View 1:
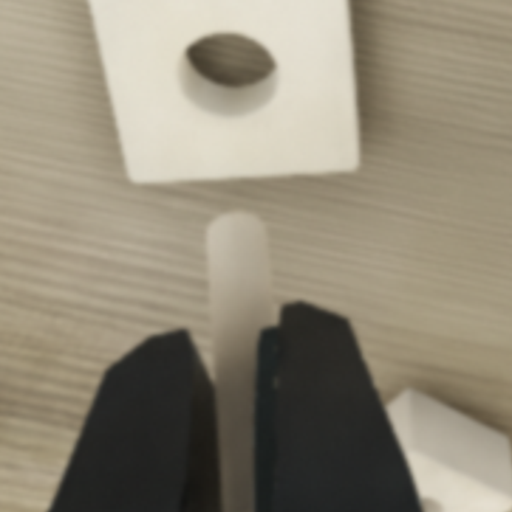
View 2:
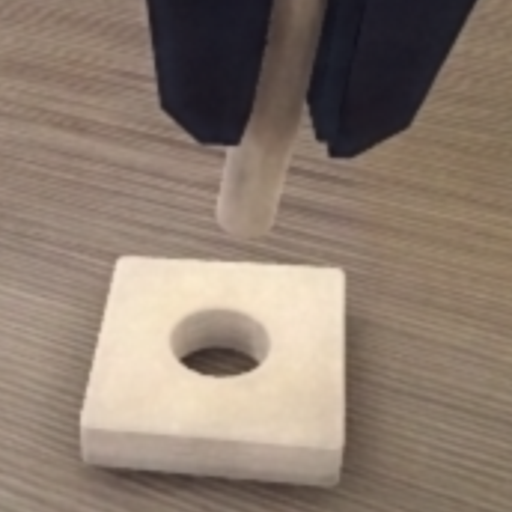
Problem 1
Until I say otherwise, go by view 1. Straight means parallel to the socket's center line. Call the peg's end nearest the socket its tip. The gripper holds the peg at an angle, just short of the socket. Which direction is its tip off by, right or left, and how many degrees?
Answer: Left, 9 degrees

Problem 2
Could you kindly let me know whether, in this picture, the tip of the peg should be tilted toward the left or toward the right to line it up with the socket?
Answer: The tip should be tilted toward the right.

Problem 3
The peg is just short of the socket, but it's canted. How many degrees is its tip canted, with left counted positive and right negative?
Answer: +9°

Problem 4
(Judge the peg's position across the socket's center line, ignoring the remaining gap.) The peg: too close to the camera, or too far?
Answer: Too far

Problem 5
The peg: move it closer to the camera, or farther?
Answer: Closer

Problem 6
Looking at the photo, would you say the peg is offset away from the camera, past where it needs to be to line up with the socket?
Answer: Yes

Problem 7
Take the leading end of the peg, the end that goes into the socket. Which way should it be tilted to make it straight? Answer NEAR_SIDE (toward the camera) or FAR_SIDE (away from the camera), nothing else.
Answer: FAR_SIDE

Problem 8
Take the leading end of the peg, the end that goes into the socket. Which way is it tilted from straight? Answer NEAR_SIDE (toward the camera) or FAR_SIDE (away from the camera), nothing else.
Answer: NEAR_SIDE

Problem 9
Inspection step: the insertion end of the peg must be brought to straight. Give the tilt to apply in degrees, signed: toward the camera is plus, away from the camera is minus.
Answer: -9°

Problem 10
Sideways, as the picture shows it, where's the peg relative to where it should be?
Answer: Too far right

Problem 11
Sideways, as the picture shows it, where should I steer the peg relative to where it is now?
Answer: Further left
